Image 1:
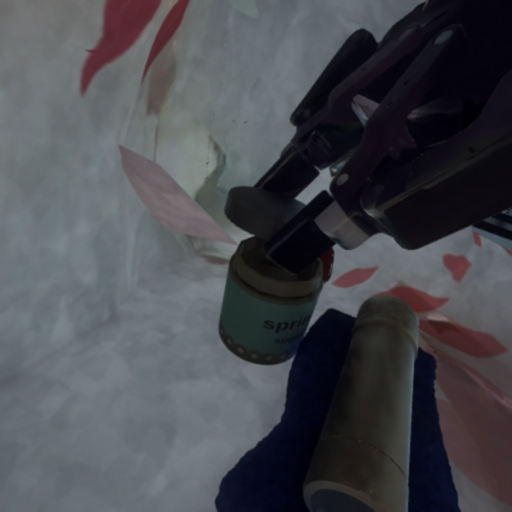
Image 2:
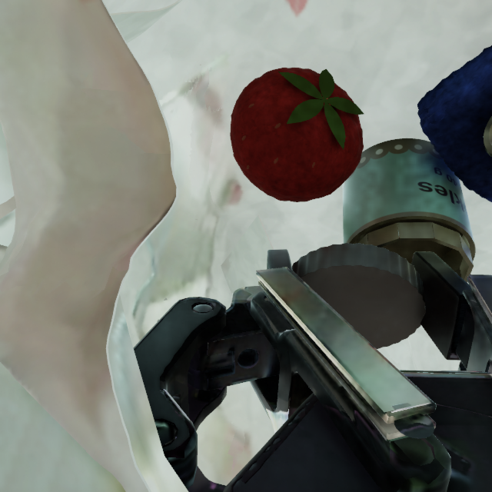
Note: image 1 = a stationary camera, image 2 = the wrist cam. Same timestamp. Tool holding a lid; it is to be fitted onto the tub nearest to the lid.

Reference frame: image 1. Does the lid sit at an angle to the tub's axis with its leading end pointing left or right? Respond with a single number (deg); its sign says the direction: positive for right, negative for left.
-5
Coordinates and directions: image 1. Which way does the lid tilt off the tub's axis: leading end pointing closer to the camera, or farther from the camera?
Closer
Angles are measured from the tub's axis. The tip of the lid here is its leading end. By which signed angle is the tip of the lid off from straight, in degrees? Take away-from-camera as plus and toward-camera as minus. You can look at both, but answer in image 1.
-4°
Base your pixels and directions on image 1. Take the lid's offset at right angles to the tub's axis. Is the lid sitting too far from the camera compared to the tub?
Yes
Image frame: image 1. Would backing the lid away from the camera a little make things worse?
Yes
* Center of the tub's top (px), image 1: (280, 256)
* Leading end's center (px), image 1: (269, 221)
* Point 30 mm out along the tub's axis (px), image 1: (296, 197)
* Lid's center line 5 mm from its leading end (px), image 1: (272, 213)
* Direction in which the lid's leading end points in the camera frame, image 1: [-0.28, 0.85, 0.45]
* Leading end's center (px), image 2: (351, 290)
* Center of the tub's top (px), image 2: (409, 275)
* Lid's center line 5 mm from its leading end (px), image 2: (351, 301)
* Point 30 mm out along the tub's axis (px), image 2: (418, 350)
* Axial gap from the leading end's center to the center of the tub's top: 8 mm
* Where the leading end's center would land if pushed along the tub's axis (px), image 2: (350, 272)
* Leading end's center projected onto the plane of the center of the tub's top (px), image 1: (266, 235)
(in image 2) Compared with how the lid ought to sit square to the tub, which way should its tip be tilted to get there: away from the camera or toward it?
Toward it
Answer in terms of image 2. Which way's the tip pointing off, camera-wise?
Away from the camera.
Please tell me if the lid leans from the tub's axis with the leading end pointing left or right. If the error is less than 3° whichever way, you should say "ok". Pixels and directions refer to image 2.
ok
